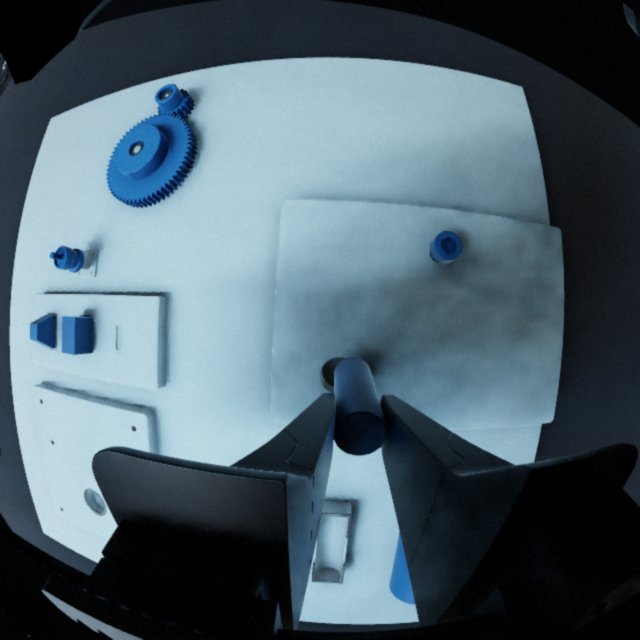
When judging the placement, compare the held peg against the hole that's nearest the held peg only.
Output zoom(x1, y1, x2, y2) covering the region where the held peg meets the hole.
zoom(300, 330, 420, 450)
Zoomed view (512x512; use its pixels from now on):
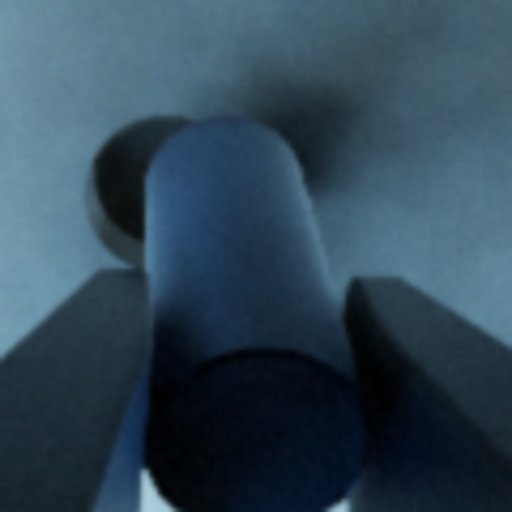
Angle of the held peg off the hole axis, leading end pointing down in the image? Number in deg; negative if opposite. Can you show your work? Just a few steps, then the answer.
Leading end at (223, 187)
30 mm back along its center line: (242, 324)
If it were straight, that would be at (237, 247)
The difference has a component of 78.8 px down in the image
At about 11.84 px/mm, that's 78.8 / 11.84 = 6.7 mm
Its rear end leans asin(6.7 / 30) = 13° that way, so its leading end points up in the image
Answer: -13
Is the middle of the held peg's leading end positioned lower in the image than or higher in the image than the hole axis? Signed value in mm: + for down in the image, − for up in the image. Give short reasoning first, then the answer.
Leading end at (223, 187), hole at (166, 195)
Gap along the axis ≈ 3.5 mm
Pushed straight in, it lands at (222, 182)
Its miss has a component of 13.2 px up in the image
Scale that way ≈ 9.35 px/mm
Offset = 13.2 / 9.35 = 1.4 mm
Answer: -1.4
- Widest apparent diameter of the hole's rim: 159 px
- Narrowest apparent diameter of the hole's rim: 155 px
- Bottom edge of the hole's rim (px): (165, 273)
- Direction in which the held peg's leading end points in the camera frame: [0.04, -0.22, 0.98]
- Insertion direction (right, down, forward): [0.06, 0.01, 1.00]
